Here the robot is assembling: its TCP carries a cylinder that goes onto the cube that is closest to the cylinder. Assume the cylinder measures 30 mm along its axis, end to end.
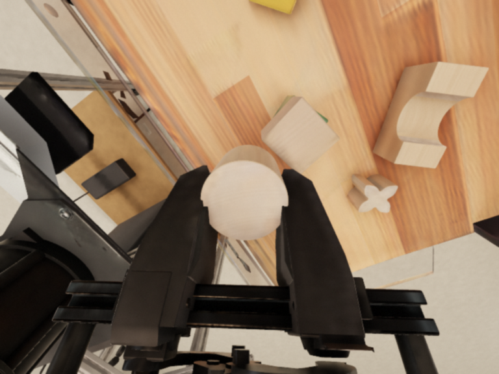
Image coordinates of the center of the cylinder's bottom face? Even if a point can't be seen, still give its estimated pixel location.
(248, 175)
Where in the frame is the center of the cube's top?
(300, 139)
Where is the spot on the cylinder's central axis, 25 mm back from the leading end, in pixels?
(245, 197)
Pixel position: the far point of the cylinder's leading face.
(257, 202)
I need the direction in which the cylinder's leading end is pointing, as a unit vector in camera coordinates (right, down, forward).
[0.04, -0.35, 0.94]
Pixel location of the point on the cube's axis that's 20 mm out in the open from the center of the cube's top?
(309, 149)
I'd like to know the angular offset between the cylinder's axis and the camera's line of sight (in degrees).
17°
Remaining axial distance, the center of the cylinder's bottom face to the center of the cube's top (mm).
22.2 mm
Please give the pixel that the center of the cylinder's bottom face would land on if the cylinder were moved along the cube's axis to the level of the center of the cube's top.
(250, 160)
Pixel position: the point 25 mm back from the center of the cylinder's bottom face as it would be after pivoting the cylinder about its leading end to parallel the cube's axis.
(244, 202)
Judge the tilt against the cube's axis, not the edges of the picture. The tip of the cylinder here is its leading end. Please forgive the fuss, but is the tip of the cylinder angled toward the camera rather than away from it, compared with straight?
No
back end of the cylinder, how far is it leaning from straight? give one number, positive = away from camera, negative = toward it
-4°
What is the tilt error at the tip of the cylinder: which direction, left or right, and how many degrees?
Left, 2°
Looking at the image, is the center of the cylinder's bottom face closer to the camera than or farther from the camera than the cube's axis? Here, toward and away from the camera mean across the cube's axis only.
Farther
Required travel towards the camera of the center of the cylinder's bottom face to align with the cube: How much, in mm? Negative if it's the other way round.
3.1
